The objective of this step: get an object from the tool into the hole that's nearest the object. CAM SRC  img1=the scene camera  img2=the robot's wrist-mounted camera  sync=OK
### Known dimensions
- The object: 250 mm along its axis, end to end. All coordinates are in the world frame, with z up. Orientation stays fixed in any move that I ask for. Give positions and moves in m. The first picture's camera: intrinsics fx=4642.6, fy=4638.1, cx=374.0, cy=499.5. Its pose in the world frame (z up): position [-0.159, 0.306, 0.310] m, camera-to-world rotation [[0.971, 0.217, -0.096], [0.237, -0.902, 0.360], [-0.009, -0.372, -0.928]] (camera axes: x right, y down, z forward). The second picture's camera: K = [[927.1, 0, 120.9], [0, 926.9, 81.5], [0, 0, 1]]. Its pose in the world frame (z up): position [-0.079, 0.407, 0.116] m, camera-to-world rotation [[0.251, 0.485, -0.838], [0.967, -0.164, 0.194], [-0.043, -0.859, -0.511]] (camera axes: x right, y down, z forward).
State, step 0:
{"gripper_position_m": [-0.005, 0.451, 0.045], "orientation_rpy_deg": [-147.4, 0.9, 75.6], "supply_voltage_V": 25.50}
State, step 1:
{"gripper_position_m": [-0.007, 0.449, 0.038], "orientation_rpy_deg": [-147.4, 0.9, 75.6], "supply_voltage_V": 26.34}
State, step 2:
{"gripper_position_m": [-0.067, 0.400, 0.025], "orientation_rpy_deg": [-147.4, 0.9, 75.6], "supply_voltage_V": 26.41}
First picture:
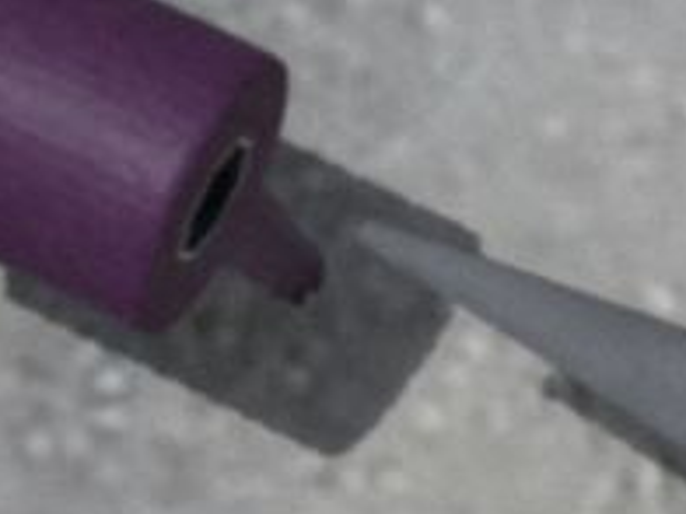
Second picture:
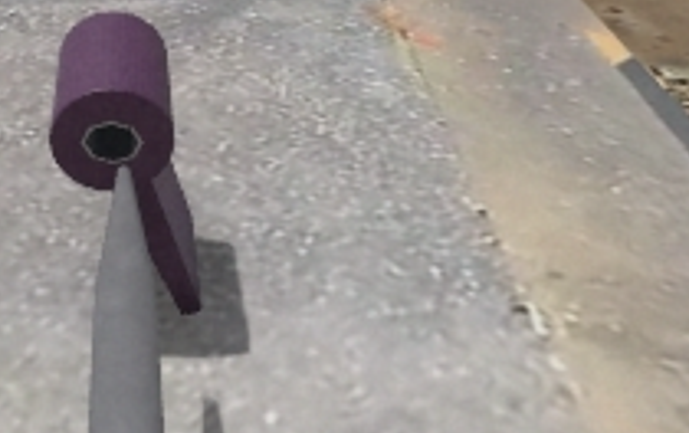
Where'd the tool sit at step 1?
[-0.007, 0.449, 0.038]
